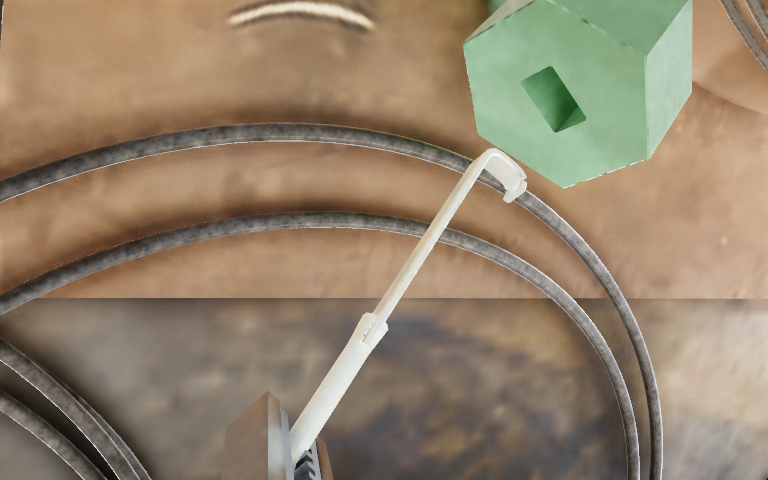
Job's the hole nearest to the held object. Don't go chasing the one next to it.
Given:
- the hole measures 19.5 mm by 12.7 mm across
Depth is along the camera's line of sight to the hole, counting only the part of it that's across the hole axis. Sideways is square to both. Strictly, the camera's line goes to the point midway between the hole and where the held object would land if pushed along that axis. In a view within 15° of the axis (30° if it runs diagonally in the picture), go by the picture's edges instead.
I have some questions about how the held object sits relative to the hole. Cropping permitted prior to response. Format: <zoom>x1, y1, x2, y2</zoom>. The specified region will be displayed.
<zoom>330, 0, 650, 320</zoom>
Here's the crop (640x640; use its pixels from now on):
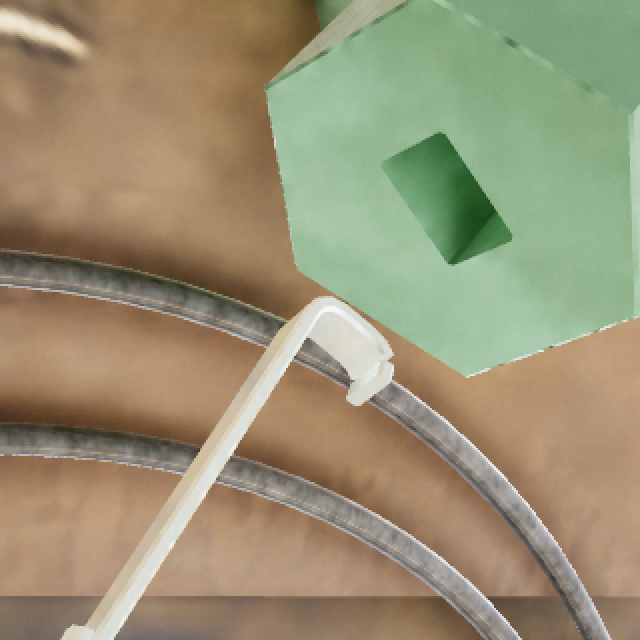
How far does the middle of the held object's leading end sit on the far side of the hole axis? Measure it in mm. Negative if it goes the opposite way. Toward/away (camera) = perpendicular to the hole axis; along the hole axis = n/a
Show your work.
Leading end at x=349, y=330, hole at x=446, y=200
Gap along the axis ≈ 31.8 mm
Pushed straight in, it lands at x=445, y=213
Its miss has a component of 10.6 px to the far side
Scale that way ≈ 5.4 px/mm
Offset = 10.6 / 5.4 = 2.0 mm
So: 2.0
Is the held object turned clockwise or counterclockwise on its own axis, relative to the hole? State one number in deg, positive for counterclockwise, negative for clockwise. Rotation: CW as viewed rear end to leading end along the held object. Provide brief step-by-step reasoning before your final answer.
Across its leading end, its midline runs from x=315, y=302 to x=382, y=359
Matched to the hole, that would run from x=321, y=298 to x=375, y=362
So it's rolled about 13° counterclockwise
So: 13
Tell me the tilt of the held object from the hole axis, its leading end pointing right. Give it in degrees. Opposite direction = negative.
-6
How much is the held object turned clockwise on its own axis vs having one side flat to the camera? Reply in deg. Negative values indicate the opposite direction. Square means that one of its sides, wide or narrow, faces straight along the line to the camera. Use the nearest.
13
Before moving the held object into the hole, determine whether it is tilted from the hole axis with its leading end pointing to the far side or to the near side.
near side
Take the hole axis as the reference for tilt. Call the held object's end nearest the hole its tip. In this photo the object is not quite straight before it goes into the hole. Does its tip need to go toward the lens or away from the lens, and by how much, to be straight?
Away from the lens, 3°
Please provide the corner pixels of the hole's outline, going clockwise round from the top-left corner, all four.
x=378, y=163, x=442, y=130, x=515, y=239, x=449, y=267
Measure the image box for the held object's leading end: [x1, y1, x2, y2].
[299, 288, 399, 371]
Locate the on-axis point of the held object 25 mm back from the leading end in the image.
x=272, y=455
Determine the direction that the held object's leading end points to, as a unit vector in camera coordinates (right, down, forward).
[0.48, -0.69, 0.55]
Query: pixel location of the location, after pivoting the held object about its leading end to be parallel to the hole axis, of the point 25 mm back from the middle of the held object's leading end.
x=261, y=438
